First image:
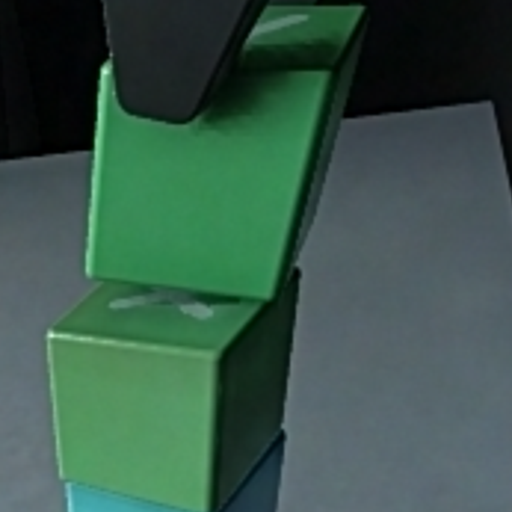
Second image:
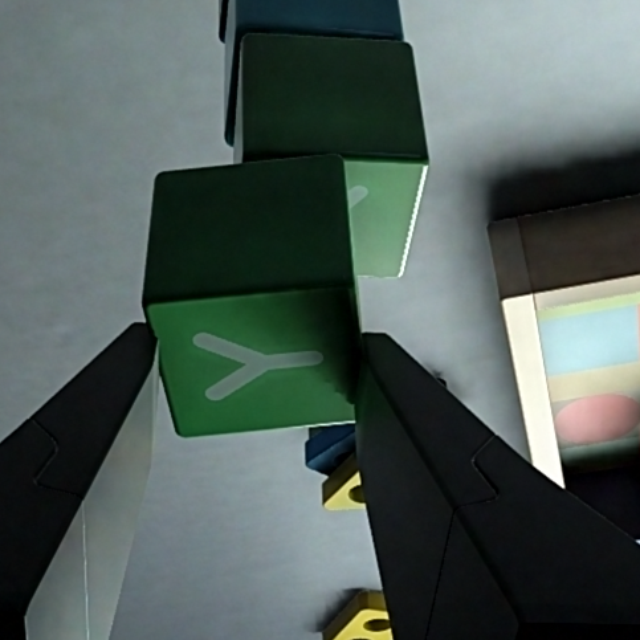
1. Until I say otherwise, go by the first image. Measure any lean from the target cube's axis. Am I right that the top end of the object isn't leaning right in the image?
No
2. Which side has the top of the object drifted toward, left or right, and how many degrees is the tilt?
Right, 7°
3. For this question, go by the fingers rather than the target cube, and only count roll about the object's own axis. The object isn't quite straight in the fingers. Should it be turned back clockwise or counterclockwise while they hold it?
It should be turned back clockwise, 11 degrees.
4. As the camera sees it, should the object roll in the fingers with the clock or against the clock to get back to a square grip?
with the clock
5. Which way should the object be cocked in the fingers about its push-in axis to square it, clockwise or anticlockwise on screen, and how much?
clockwise, 11°
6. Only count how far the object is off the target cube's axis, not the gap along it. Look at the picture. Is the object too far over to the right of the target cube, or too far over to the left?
right
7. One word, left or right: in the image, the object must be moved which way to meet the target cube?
left
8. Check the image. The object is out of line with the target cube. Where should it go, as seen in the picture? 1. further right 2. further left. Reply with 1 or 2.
2
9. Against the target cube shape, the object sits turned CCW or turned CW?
CCW
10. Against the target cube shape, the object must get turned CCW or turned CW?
CW
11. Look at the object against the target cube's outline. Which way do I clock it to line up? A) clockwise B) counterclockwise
A
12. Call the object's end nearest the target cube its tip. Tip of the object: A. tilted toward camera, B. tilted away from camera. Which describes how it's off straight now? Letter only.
B
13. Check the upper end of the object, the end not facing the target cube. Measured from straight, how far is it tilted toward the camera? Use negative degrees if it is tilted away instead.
2°
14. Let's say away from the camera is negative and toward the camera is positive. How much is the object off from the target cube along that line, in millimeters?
-10.2 mm
